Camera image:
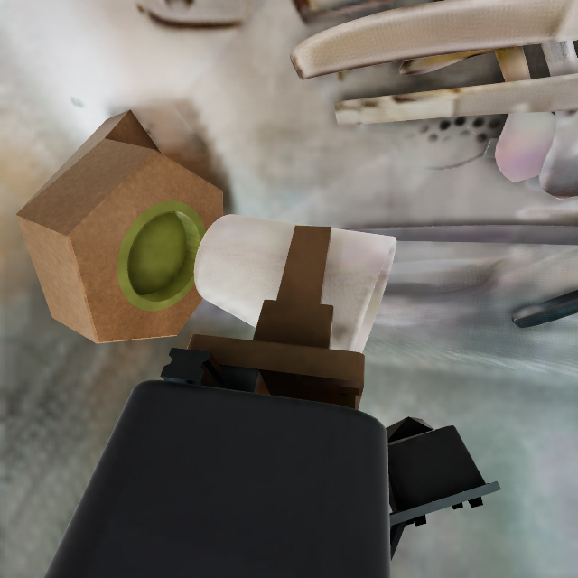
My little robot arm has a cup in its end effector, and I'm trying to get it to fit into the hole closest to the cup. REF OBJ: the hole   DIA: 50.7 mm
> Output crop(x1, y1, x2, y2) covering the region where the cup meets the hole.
crop(70, 100, 410, 440)
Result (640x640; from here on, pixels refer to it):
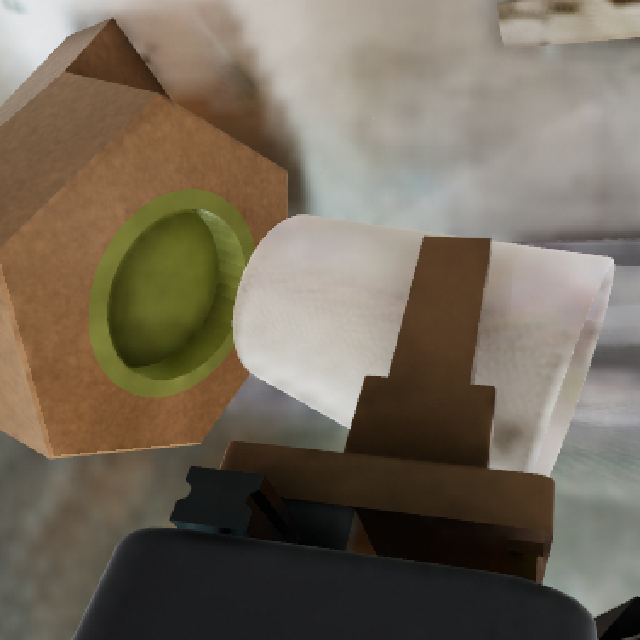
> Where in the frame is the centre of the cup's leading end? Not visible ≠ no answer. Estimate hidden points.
(287, 297)
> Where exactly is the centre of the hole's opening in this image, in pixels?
(184, 297)
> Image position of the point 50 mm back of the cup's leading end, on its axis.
(463, 357)
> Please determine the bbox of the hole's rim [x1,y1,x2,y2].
[107, 209, 245, 380]
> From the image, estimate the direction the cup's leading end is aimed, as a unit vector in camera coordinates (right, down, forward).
[-0.89, -0.31, 0.33]
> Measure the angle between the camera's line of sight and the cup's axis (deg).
58°
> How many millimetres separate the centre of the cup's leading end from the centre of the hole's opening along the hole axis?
35.4 mm
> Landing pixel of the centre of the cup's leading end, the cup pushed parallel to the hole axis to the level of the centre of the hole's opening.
(188, 262)
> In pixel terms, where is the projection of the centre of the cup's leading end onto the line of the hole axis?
(281, 334)
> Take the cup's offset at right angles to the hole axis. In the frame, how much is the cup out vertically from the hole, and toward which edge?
9.7 mm, toward the top edge
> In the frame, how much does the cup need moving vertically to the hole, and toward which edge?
9.7 mm, toward the bottom edge
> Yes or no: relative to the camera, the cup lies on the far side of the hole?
No
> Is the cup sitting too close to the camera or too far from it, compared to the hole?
Too close
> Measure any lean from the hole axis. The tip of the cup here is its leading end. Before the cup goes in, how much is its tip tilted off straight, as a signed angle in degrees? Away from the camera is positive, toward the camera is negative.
-3°
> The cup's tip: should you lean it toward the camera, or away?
away
